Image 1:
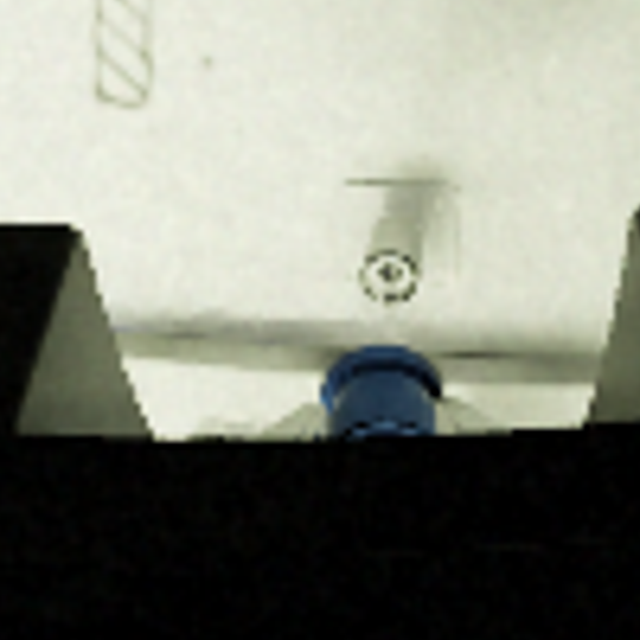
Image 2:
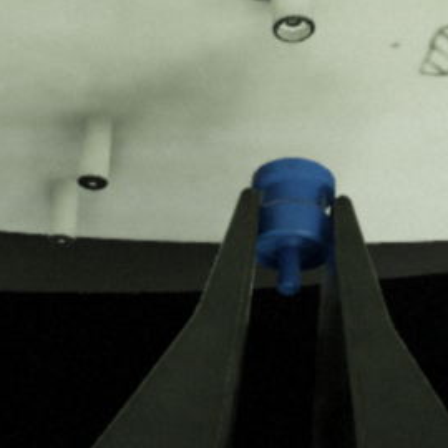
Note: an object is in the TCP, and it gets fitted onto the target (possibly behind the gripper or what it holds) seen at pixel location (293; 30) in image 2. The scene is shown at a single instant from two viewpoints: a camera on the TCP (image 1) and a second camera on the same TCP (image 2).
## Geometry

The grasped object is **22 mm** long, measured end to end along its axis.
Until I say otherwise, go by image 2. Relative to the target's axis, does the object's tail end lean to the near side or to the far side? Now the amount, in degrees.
9 degrees to the near side
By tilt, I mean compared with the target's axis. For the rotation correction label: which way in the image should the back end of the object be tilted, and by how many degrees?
Right, 5°
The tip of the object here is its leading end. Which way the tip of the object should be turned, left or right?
It should be turned to the left.
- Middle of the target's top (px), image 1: (389, 279)
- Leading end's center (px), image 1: (382, 390)
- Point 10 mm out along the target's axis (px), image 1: (382, 308)
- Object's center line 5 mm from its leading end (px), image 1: (383, 415)
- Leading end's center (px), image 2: (293, 181)
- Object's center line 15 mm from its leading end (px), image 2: (290, 253)
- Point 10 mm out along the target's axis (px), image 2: (297, 72)
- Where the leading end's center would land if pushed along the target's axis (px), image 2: (283, 30)
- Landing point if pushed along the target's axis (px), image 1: (404, 280)
